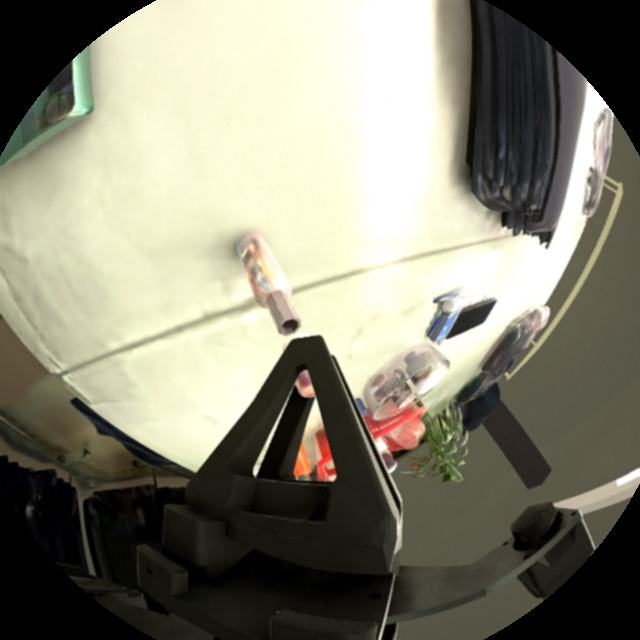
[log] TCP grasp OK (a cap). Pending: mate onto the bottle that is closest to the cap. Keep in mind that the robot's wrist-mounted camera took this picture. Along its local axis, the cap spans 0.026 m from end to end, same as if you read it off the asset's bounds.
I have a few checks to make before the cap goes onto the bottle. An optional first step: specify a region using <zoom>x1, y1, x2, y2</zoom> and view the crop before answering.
<zoom>240, 290, 340, 390</zoom>
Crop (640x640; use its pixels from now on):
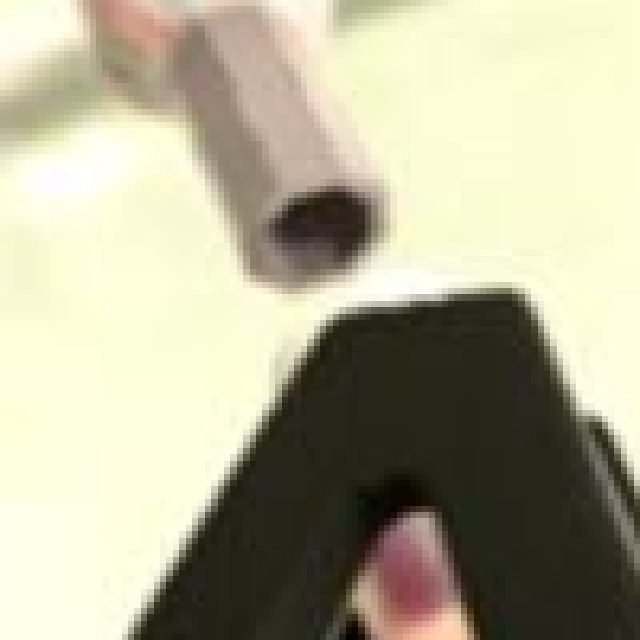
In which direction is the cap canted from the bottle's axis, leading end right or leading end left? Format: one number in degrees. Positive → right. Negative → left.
+1.5
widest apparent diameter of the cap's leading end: 221 px
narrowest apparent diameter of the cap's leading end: 135 px
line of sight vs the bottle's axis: 47.6°
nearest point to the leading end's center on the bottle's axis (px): [360, 320]
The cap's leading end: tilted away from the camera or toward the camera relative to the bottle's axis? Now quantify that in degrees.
0.7° toward
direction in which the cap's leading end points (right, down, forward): [-0.39, -0.66, 0.64]
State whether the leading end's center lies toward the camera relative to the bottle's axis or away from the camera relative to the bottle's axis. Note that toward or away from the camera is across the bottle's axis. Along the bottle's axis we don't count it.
away
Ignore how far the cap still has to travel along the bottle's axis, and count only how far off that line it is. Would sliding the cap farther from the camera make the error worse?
Yes
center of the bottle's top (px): [317, 234]
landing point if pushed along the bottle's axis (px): [328, 259]
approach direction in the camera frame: [-0.41, -0.64, 0.65]
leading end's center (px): [371, 343]
